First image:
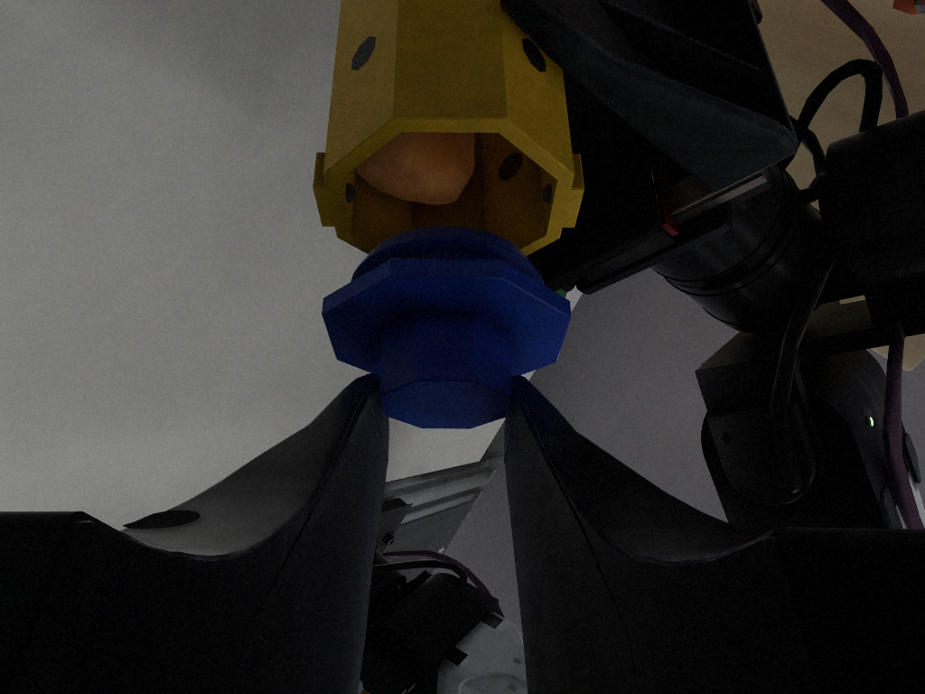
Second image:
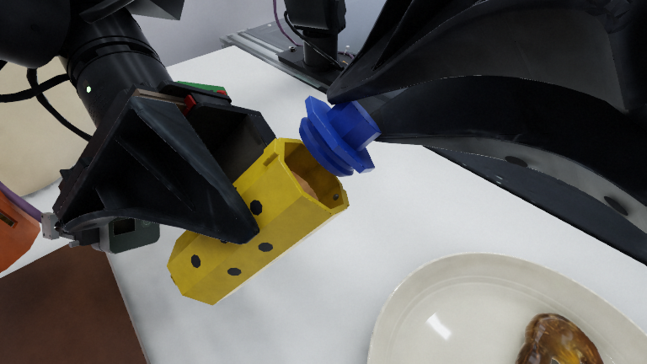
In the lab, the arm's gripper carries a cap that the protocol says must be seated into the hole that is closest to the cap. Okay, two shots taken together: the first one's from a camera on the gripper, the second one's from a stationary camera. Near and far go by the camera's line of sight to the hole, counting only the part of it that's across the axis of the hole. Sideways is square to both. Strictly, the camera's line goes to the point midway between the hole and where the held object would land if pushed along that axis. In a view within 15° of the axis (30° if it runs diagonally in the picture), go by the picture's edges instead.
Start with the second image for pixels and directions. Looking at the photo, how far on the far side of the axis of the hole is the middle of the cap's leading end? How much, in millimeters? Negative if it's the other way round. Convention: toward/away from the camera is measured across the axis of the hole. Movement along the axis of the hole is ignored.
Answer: 11.3
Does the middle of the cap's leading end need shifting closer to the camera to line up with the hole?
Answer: Yes
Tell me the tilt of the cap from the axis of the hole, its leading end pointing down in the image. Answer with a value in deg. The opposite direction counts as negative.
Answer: 0
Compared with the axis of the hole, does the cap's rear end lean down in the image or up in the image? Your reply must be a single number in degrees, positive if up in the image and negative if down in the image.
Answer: 0
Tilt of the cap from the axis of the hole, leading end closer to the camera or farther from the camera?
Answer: Closer
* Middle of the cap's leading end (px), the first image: [447, 275]
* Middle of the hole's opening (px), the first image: [448, 208]
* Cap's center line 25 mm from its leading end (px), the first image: [446, 387]
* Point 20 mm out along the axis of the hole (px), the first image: [449, 295]
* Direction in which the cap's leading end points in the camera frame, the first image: [0.00, -0.89, 0.45]
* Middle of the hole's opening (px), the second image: [314, 173]
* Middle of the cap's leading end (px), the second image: [322, 151]
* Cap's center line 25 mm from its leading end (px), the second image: [358, 119]
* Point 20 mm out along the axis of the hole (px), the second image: [344, 148]
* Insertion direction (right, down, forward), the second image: [-0.71, 0.59, 0.39]
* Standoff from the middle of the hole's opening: 6.9 mm
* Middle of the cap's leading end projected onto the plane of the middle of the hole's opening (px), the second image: [313, 159]
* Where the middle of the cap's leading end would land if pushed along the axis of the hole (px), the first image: [447, 248]
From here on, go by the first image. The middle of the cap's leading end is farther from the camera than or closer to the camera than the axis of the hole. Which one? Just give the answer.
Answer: Farther
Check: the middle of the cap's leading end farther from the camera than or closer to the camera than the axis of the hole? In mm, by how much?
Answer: Farther, 12.9 mm
